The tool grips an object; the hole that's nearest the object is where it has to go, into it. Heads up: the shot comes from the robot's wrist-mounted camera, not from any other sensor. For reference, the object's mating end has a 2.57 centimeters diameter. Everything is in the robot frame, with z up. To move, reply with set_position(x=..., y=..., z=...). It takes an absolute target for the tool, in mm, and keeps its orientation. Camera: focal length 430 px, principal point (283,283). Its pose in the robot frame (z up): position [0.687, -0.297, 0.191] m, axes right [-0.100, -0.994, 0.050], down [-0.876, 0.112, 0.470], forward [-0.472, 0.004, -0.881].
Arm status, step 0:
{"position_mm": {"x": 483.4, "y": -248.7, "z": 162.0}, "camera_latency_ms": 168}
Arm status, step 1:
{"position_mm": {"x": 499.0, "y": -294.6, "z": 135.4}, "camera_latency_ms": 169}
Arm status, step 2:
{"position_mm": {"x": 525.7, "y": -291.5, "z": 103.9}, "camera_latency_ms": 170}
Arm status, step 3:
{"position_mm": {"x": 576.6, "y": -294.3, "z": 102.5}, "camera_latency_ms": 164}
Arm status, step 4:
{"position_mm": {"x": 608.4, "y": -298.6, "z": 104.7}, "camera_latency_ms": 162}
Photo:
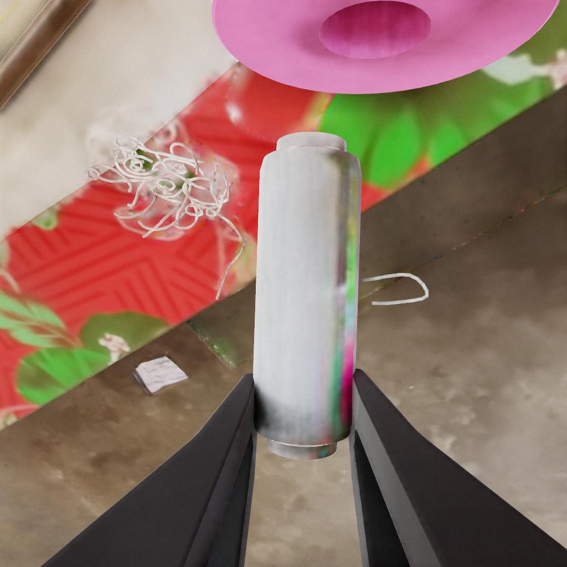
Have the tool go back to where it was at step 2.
set_position(x=525.7, y=-291.5, z=103.9)

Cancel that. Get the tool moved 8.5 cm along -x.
set_position(x=523.4, y=-298.6, z=104.7)
